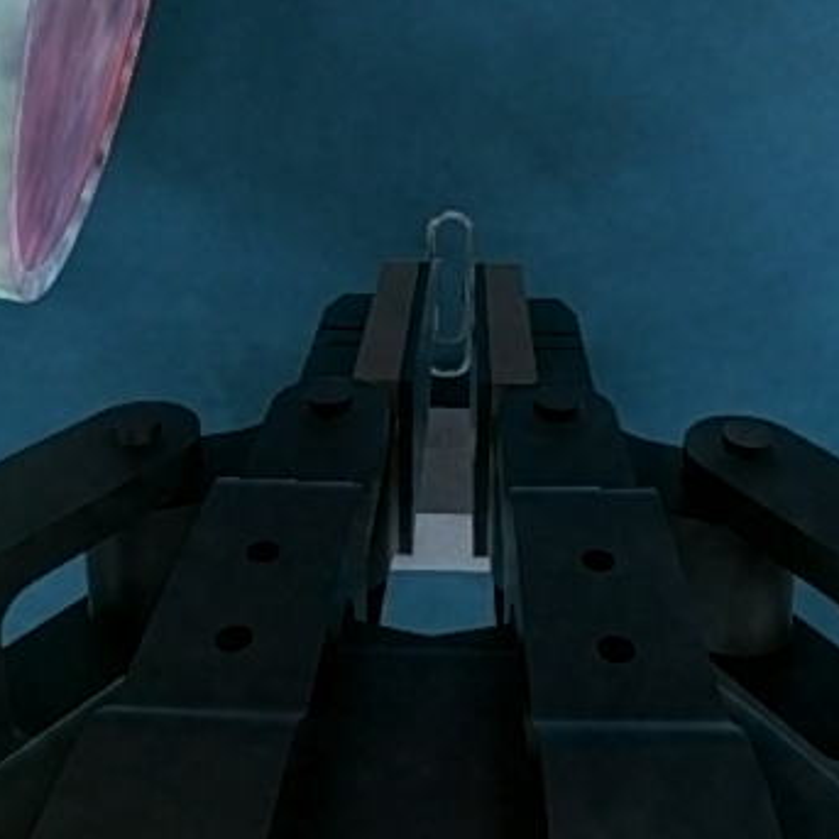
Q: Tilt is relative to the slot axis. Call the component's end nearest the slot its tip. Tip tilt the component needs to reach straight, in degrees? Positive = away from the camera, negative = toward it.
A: +26°
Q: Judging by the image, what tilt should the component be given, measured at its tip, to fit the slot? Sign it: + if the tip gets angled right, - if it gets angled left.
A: -8°
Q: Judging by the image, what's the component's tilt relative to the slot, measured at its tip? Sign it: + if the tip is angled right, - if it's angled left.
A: 8°
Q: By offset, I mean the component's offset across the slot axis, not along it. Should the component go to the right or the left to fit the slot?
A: It should go to the left.
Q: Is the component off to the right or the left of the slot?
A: It's off to the right.
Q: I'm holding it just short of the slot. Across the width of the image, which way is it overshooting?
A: To the right.
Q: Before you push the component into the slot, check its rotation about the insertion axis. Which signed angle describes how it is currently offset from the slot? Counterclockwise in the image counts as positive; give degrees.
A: -5°
